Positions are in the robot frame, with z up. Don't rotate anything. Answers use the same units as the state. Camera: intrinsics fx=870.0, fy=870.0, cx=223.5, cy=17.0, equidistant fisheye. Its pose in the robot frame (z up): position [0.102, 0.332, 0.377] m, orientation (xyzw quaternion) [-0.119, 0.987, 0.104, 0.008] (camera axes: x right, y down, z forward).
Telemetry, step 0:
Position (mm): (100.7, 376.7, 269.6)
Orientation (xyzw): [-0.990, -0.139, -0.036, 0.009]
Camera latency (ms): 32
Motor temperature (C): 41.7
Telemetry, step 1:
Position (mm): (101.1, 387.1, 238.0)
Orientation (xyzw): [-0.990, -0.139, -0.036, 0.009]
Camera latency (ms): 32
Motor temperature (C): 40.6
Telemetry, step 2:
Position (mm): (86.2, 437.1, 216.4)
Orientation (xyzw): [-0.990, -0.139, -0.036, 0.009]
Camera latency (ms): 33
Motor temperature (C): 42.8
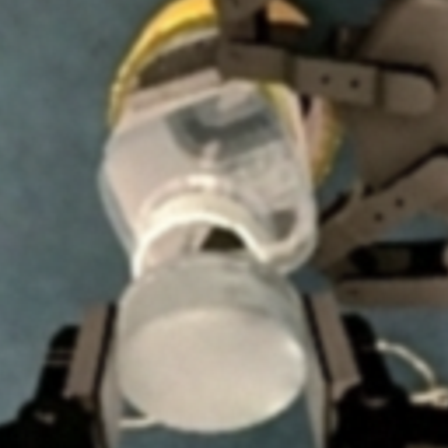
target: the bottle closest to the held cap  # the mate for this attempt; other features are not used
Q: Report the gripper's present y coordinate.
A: 437.1 mm
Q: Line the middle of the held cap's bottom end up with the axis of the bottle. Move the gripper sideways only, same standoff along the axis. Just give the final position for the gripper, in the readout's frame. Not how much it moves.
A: (89.1, 443.9, 216.4)
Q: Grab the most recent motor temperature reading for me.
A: 42.8 C
